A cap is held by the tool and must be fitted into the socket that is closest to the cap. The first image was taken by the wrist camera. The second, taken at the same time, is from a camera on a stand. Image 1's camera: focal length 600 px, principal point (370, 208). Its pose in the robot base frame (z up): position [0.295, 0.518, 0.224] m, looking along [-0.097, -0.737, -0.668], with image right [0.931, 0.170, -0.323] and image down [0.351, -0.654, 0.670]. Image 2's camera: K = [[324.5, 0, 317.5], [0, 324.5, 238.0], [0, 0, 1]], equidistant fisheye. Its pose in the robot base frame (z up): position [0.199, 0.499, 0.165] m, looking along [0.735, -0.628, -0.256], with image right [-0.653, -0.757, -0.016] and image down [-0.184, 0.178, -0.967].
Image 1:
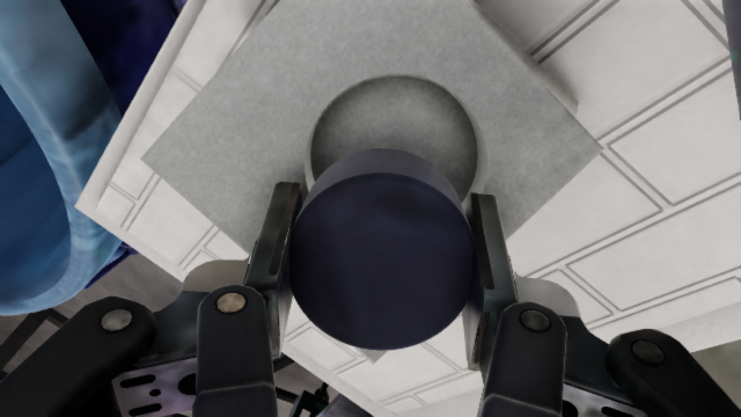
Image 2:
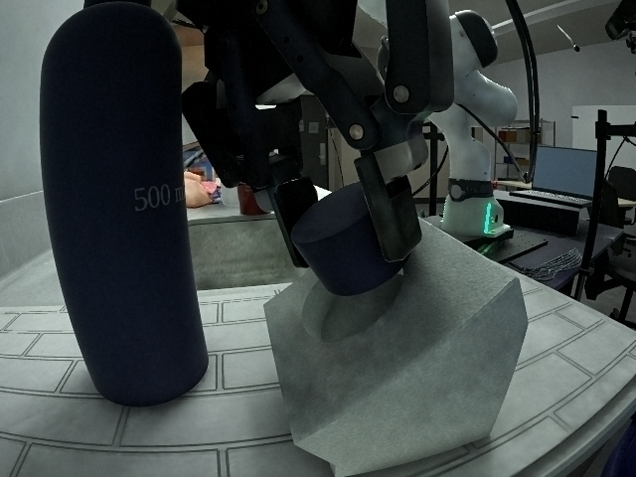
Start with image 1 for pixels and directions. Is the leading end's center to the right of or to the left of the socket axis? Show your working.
Leading end at (382, 226), socket at (396, 167)
Gap along the axis ≈ 1.5 mm
Pushed straight in, it lands at (382, 225)
Its miss has a component of 13.4 px to the left
Scale that way ≈ 3.81 px/mm
Offset = 13.4 / 3.81 = 3.5 mm
=> left
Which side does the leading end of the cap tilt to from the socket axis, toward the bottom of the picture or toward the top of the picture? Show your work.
Leading end at (382, 226)
20 mm back along its center line: (381, 255)
If it were straight, that would be at (383, 250)
The difference has a component of 4.9 px toward the bottom of the picture
At about 4.12 px/mm, that's 4.9 / 4.12 = 1.2 mm
Its rear end leans asin(1.2 / 20) = 3° that way, so its leading end points toward the top of the picture
=> up
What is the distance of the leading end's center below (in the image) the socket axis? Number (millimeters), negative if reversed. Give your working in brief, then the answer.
Leading end at (382, 226), socket at (396, 167)
Gap along the axis ≈ 1.5 mm
Pushed straight in, it lands at (382, 225)
Its miss has a component of 57.5 px toward the bottom of the picture
Scale that way ≈ 3.72 px/mm
Offset = 57.5 / 3.72 = 15.5 mm
=> 15.5
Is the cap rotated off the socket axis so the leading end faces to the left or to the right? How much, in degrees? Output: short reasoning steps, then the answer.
Leading end at (382, 226)
20 mm back along its center line: (381, 255)
If it were straight, that would be at (383, 250)
The difference has a component of 2.3 px to the left
At about 4.33 px/mm, that's 2.3 / 4.33 = 0.5 mm
Its rear end leans asin(0.5 / 20) = 1° that way, so its leading end points to the right
=> right, 1 deg
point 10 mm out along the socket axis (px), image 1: (397, 174)
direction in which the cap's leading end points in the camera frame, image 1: [0.03, -0.30, 0.95]
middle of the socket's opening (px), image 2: (349, 291)
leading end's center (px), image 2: (366, 260)
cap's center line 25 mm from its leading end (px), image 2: (338, 213)
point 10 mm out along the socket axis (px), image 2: (336, 275)
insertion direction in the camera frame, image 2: [0.55, 0.72, 0.43]
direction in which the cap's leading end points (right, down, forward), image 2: [0.50, 0.76, 0.41]
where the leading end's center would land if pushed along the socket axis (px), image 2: (368, 262)
